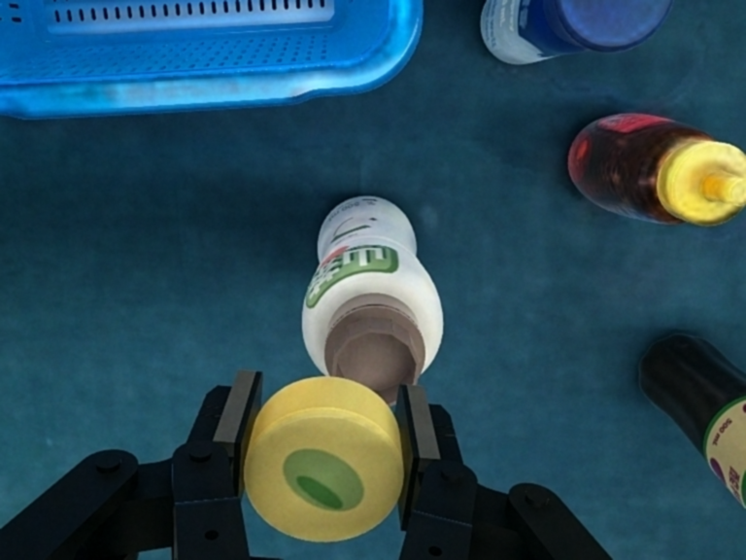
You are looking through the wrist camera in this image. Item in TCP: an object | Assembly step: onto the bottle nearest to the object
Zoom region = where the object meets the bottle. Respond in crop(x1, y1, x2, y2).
crop(200, 110, 620, 530)
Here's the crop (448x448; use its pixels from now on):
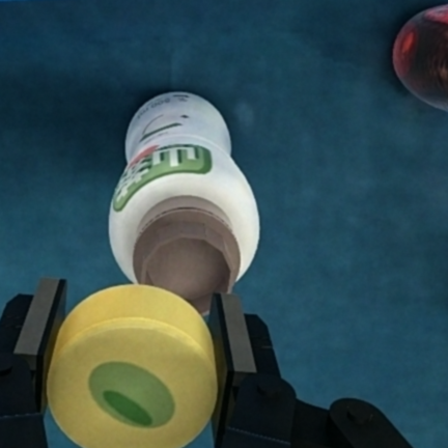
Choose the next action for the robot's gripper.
Swing the object's tail end 4.4° to the near side, pivoting on its leading end. Move the object 16.0 mm right and 14.4 mm to the far side. Then push it straight on.
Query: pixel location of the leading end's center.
(134,351)
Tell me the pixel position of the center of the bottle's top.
(187,277)
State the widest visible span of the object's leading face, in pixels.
156 px
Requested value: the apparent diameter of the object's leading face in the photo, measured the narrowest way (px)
132 px
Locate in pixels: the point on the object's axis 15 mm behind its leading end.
(132,387)
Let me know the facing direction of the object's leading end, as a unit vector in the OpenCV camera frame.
[-0.03, -0.36, 0.93]
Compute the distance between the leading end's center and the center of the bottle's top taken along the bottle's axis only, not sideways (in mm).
77.8 mm
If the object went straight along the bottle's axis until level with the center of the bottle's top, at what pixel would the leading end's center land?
(143,241)
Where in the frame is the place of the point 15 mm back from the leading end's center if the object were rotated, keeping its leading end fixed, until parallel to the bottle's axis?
(132,383)
